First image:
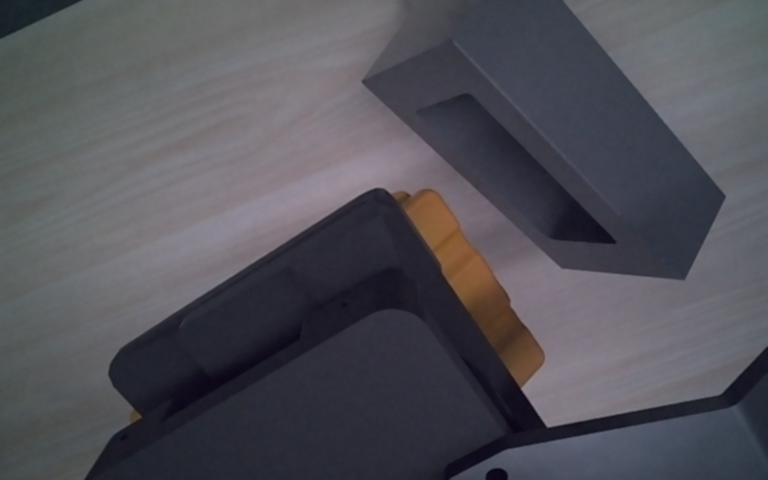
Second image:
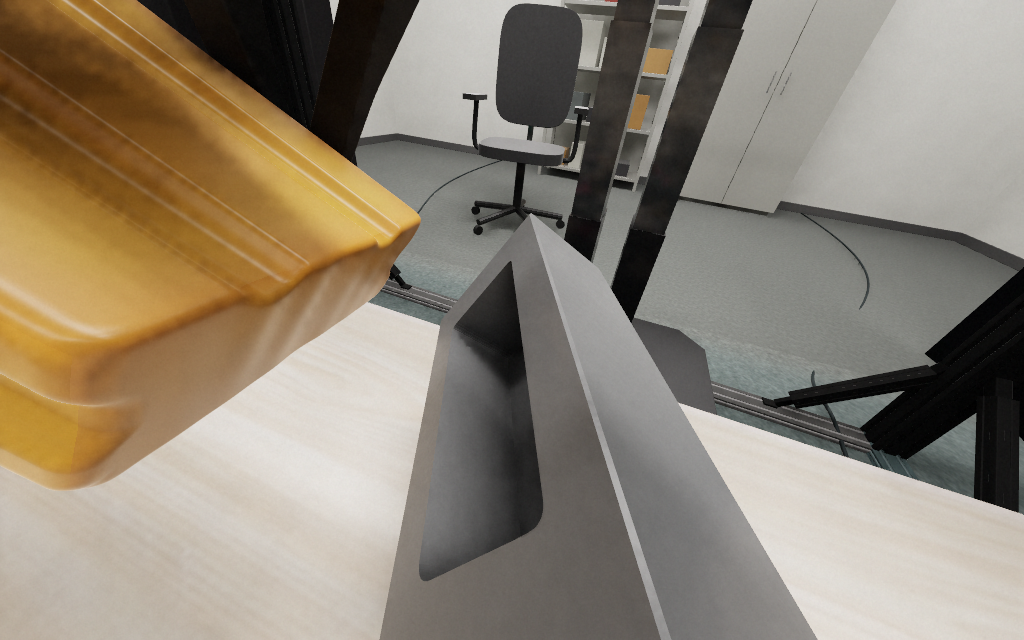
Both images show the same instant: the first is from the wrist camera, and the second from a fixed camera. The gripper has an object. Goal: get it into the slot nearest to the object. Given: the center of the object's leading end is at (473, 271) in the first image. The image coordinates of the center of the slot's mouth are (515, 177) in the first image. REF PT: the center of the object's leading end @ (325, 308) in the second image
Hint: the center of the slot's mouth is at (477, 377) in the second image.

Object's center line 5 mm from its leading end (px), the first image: (462, 281)
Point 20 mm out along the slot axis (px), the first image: (486, 224)
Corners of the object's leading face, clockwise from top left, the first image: (397, 187), (438, 185), (551, 357), (501, 340)
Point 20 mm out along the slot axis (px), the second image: (403, 341)
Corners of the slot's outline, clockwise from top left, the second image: (511, 259), (546, 522), (414, 595), (452, 326)
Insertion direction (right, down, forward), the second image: [0.77, 0.48, 0.41]
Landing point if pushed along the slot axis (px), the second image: (481, 384)
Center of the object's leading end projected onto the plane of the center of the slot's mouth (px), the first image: (526, 183)

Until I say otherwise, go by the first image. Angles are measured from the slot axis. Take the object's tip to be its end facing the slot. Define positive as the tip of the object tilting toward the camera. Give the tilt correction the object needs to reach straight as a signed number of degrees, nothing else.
5

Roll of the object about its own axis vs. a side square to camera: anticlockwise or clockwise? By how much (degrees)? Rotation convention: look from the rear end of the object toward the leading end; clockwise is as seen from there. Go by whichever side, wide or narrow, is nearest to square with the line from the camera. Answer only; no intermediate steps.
Clockwise, 25°

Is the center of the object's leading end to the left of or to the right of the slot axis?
Right

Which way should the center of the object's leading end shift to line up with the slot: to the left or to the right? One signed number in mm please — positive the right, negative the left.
-4.2

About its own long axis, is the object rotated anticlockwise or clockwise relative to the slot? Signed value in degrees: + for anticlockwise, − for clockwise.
1
